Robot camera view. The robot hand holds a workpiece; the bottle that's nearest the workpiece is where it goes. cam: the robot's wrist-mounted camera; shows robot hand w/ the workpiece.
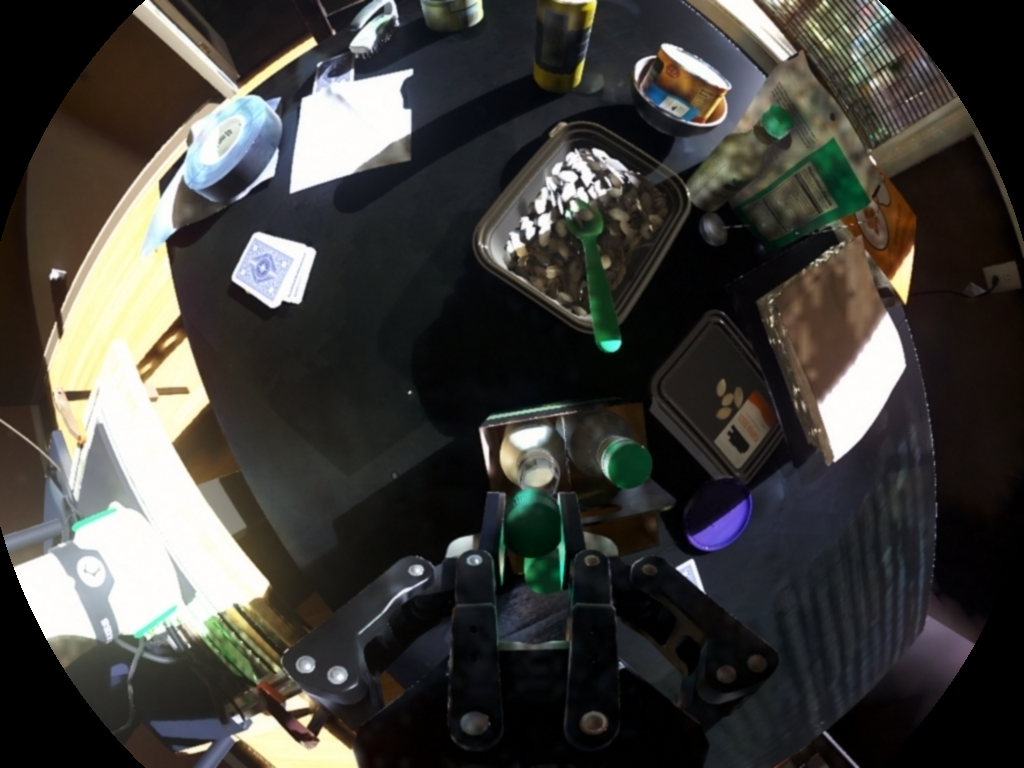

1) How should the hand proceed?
Tilt the workpiece's rear end 2 degrees toward the viewer, pivoting on its leading end. Move the workpiece 7 mm to the right and 3 mm toward the viewer. Then guide it straight on.
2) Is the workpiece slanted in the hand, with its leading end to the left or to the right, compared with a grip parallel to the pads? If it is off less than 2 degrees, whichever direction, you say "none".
none
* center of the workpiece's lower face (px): (531,514)
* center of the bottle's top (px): (540,483)
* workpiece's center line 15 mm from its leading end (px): (531,529)
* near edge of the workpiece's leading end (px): (527,488)
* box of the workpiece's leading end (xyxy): [502, 488, 560, 539]
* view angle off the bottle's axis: 17 degrees
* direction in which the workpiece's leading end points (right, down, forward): [0.04, -0.06, 1.00]
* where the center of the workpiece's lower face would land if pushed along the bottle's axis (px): (528,490)
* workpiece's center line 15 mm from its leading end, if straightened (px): (532,528)
